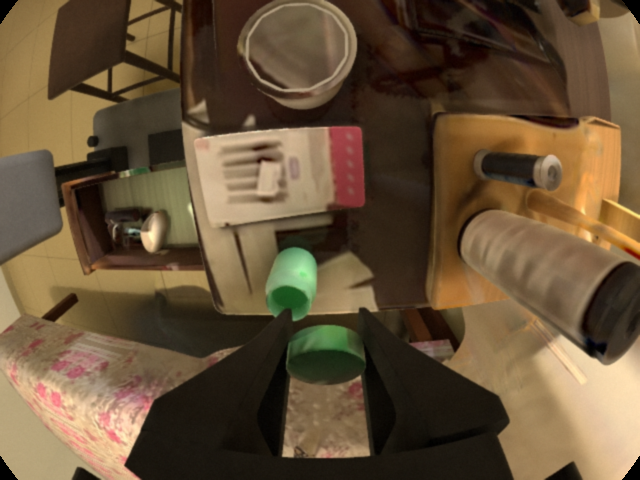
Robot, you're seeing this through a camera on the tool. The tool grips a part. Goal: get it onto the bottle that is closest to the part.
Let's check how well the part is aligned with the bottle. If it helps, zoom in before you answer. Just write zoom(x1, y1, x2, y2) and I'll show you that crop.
zoom(240, 210, 440, 410)
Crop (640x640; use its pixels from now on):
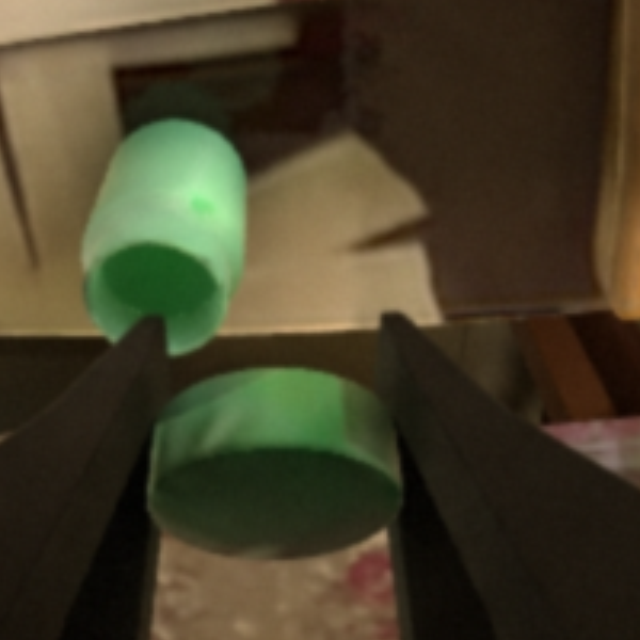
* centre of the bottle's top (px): [154, 300]
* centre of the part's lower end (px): [274, 435]
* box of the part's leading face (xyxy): [154, 365, 393, 491]
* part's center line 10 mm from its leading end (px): [275, 506]
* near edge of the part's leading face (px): [289, 365]
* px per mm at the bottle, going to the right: 5.9
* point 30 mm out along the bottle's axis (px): [133, 418]
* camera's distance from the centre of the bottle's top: 14.5 cm
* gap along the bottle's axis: 41 mm
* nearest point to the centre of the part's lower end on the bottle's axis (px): [123, 474]
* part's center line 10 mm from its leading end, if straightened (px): [275, 493]
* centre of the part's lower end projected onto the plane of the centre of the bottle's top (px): [269, 263]
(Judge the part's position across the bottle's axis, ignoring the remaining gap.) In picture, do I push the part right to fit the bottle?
No
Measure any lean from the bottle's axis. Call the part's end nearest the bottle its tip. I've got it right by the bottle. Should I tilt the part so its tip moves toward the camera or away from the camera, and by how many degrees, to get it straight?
Tip away from the camera, 14°
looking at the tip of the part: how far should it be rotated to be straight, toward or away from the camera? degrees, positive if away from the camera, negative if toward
+14°
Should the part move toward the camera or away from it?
away
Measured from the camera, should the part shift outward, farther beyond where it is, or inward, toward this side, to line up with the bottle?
Outward
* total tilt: 15 deg
